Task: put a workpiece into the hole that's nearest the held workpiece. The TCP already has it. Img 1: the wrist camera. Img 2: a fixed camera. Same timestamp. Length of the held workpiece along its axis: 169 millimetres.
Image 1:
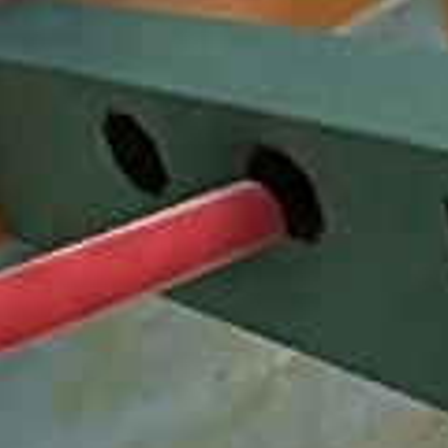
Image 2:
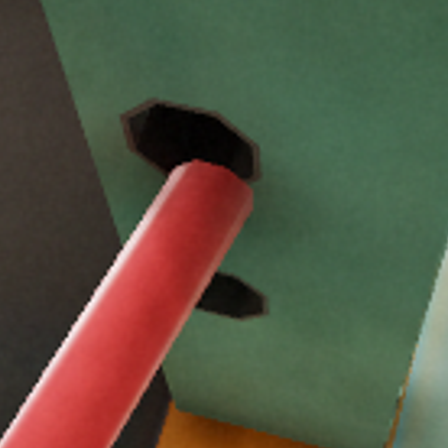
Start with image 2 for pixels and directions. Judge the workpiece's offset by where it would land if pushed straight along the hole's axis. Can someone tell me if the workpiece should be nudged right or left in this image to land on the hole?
It should be nudged left.
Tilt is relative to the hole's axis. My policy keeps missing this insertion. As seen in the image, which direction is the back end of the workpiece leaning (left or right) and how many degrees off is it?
Left, 8 degrees
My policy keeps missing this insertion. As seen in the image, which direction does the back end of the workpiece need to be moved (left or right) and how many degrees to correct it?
Right, 8 degrees
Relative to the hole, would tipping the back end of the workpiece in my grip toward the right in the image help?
Yes
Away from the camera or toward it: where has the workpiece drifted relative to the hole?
Away from it
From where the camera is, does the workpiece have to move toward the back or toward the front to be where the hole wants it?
front
